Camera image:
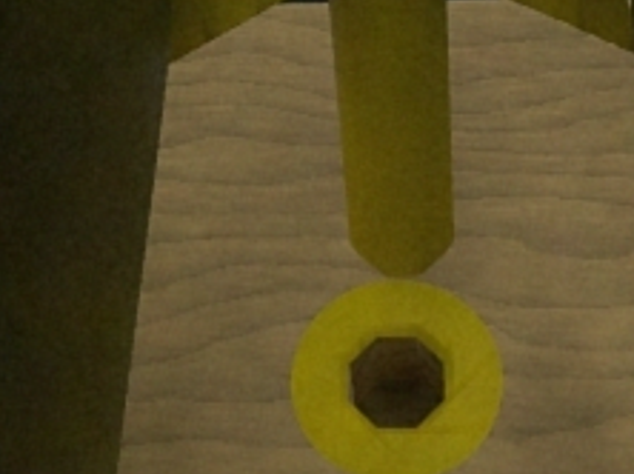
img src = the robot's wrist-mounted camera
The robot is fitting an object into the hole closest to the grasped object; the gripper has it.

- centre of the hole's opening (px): (396, 377)
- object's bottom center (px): (402, 247)
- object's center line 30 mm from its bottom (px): (388, 8)
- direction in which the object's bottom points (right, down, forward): [0.06, 0.82, 0.57]
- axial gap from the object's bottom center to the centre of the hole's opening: 29.7 mm
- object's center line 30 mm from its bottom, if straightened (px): (390, 71)
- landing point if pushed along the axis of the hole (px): (411, 375)

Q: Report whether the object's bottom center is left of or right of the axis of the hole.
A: right

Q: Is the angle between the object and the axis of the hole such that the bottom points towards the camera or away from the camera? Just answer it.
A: towards

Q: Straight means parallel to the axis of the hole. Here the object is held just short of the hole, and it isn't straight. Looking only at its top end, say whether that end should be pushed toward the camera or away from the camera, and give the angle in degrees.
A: Toward the camera, 14°
